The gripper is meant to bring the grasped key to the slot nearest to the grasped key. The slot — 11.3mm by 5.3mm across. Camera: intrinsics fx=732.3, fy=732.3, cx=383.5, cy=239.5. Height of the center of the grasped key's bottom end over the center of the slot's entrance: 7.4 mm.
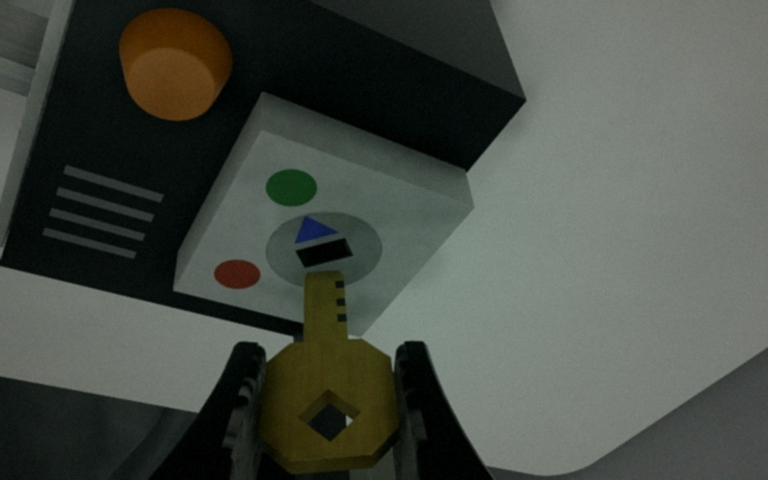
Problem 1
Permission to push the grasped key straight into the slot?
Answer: Not yet. Swing the grasped key's back end 6° further from the camera, pivoting on its leading end. Roll it 16° anticlockwise, as seen from its back end. Move the grasped key 0.5 mm to the right and 0.7 mm further from the camera. Then slide it straight in.
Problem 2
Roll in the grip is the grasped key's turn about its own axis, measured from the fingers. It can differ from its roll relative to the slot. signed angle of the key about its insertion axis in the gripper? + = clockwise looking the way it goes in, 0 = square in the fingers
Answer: -3°
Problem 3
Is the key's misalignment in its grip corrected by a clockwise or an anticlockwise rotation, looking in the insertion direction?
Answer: Clockwise
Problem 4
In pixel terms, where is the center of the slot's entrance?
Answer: (324, 253)
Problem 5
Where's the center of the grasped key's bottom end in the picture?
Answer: (323, 273)
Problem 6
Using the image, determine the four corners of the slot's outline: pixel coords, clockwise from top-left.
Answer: (298, 251), (343, 240), (350, 254), (306, 265)
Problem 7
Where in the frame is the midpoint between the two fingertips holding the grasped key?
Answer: (329, 383)
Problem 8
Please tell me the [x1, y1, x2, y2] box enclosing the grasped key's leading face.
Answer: [305, 267, 341, 278]
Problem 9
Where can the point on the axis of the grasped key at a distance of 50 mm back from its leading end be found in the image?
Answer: (330, 447)
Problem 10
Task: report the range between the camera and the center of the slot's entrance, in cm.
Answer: 18.9 cm
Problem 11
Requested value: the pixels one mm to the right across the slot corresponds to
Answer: 3.9
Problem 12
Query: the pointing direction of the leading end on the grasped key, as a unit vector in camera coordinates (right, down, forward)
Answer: [-0.09, -0.66, 0.75]
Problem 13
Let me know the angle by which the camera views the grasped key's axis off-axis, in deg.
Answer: 44°
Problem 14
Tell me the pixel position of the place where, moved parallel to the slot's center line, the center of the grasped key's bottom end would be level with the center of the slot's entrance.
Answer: (322, 251)
